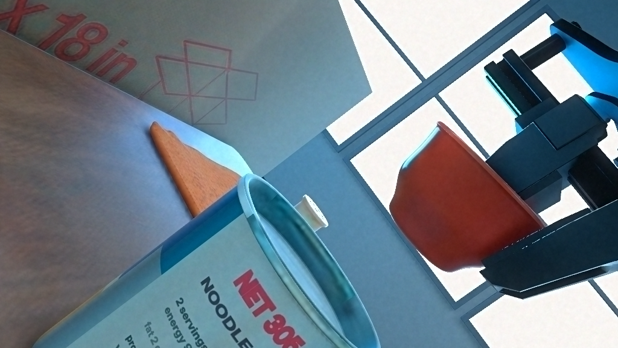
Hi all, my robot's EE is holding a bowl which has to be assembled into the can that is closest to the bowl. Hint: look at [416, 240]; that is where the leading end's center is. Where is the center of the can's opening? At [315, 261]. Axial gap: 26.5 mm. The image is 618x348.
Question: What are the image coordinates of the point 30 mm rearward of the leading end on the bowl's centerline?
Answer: [487, 177]
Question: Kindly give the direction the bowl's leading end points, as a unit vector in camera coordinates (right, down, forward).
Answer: [-0.70, 0.69, 0.21]
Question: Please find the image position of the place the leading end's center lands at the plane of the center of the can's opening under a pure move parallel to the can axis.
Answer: [351, 288]
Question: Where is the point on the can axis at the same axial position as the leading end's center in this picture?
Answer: [389, 206]
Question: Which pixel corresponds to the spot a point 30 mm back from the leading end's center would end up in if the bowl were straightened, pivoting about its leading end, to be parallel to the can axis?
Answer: [493, 185]
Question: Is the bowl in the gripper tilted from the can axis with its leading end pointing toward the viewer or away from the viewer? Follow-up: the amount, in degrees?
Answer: Away, 8°
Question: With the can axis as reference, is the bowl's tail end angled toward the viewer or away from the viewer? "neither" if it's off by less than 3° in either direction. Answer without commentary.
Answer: Toward
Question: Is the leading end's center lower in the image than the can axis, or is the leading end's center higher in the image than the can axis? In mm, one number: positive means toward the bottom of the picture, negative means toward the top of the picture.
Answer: 12.9
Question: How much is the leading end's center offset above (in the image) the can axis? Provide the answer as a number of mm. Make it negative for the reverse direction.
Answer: -12.9
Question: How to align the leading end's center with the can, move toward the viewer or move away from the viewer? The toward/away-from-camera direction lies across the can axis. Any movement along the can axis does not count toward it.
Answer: Toward
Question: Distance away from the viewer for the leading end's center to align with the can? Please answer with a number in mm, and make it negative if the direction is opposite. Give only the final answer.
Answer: -24.1
